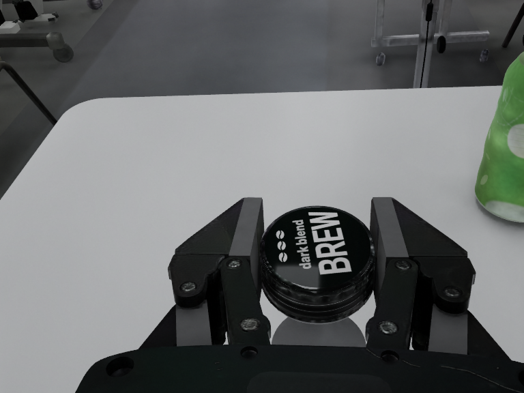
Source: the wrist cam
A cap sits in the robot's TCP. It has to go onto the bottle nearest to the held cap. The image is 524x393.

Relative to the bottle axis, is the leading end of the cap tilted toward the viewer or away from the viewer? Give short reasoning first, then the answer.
If it were straight, the cap would be seen about 40° from end-on
It's seen about 37° from end-on
Its top leans 40 - 37 = 3° toward the viewer, so its leading end points away from the viewer
Answer: Away
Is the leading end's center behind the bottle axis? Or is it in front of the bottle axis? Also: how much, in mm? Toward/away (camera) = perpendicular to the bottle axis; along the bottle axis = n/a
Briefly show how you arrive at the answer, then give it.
Leading end at (316, 278), bottle at (318, 346)
Gap along the axis ≈ 22.7 mm
Pushed straight on, it lands at (318, 318)
Its miss has a component of 28.6 px away from the viewer
Scale that way ≈ 2.36 px/mm
Offset = 28.6 / 2.36 = 12.1 mm
Answer: Behind, 12.1 mm
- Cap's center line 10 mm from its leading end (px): (316, 259)
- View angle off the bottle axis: 33°
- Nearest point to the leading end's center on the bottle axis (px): (316, 307)
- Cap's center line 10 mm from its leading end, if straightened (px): (316, 258)
